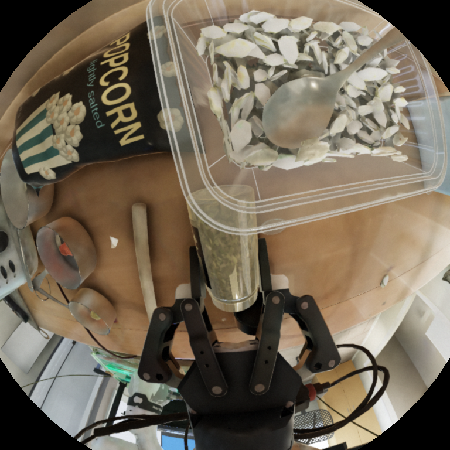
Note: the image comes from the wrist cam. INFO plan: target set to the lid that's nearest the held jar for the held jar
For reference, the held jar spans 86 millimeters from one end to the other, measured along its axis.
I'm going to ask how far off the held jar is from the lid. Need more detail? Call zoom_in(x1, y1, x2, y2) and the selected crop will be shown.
zoom_in(150, 180, 320, 350)
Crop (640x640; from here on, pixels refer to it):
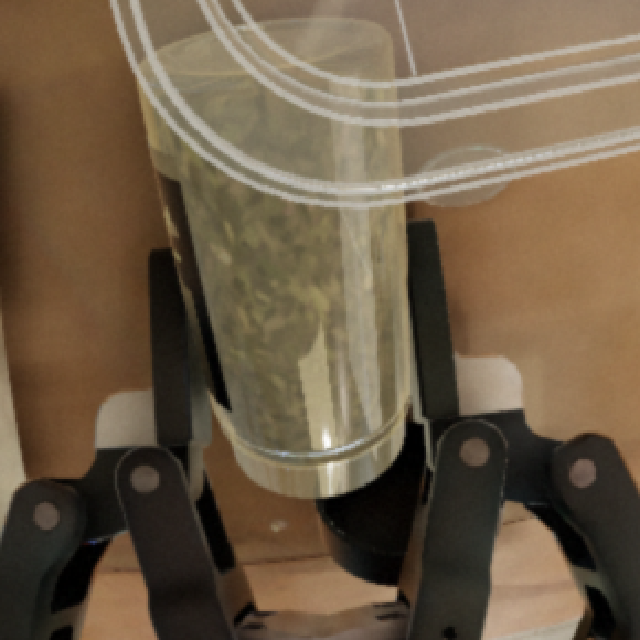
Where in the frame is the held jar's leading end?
x=318, y=432
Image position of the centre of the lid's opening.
x=410, y=482
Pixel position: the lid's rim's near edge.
x=420, y=552
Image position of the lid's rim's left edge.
x=318, y=490
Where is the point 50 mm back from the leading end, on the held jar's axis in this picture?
x=289, y=236
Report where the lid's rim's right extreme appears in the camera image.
x=500, y=469
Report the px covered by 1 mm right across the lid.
4.3
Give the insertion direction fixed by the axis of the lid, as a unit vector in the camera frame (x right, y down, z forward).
[0.13, 0.94, 0.33]
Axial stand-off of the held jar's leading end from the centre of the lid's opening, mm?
16 mm
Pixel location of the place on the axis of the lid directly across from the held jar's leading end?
x=409, y=431
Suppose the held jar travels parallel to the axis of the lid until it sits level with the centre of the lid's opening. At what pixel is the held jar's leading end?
x=325, y=482
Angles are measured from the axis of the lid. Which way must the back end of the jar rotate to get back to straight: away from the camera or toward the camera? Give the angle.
Away from the camera, 4°
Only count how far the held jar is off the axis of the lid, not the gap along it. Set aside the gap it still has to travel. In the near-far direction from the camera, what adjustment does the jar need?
Move it nearer the camera.
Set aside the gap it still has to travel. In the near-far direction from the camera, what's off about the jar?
It's too far from the camera.
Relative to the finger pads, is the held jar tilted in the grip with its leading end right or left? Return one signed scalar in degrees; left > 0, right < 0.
-1
